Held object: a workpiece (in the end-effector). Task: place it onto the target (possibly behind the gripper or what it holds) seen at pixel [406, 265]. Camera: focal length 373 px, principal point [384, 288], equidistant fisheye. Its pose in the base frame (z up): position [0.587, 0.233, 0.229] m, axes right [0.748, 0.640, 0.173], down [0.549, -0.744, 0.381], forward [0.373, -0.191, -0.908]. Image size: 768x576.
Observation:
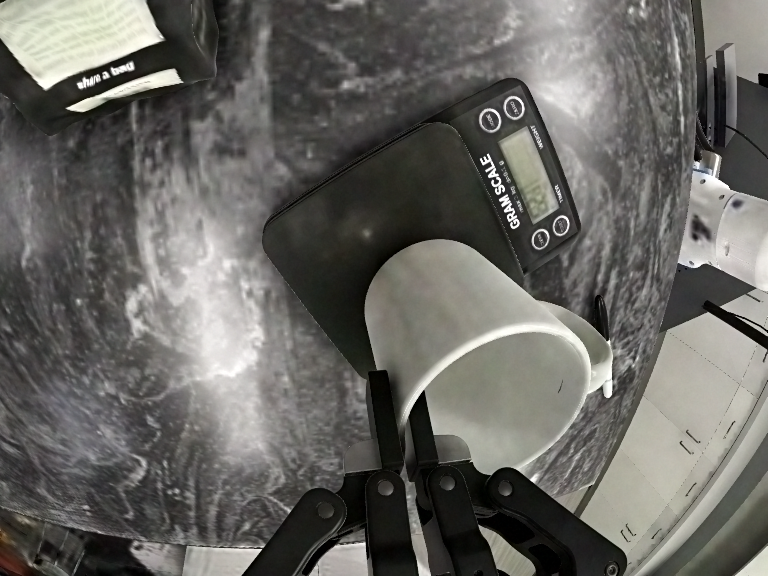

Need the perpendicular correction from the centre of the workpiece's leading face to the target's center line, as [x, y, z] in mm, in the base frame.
[-22.9, 7.0, 0.0]

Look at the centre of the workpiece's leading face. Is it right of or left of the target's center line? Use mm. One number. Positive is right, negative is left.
+12.8

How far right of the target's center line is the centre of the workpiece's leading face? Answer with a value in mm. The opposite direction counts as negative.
+12.8

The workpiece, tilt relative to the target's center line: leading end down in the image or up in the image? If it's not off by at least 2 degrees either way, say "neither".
neither

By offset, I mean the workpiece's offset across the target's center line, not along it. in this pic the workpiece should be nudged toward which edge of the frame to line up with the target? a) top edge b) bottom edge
a

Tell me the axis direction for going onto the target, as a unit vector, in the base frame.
[0.00, 0.00, -1.00]

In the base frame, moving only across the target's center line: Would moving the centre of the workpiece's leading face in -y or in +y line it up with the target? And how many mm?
7.0 mm +y

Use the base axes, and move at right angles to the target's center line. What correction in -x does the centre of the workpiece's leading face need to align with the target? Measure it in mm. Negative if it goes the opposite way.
+22.9
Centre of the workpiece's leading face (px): [432, 304]
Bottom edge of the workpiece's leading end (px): [428, 360]
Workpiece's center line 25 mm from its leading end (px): [445, 325]
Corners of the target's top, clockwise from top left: [249, 236], [449, 112], [531, 290], [370, 389]
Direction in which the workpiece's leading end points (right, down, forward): [-0.17, -0.41, 0.90]
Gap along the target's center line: 13.4 mm
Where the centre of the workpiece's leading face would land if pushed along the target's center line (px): [426, 295]
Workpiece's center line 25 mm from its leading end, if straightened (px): [446, 324]
